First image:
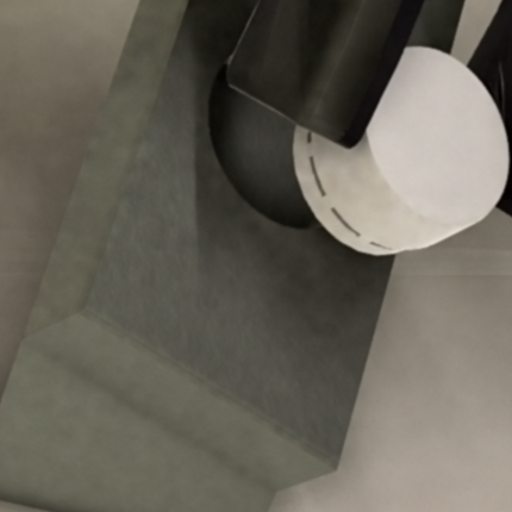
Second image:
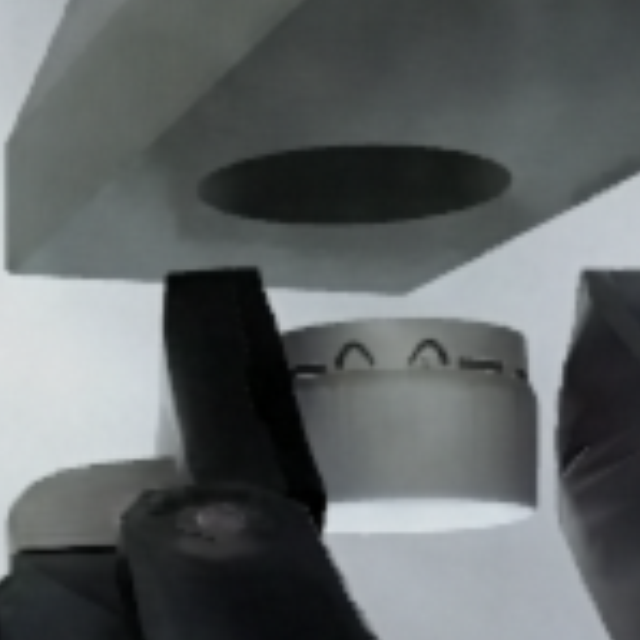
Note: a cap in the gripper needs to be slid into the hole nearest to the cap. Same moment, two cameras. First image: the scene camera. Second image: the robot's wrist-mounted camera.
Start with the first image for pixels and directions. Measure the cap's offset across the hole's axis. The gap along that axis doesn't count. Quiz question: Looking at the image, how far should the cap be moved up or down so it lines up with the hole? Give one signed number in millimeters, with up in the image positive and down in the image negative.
+7.5 mm

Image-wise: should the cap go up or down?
Up

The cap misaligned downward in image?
Yes
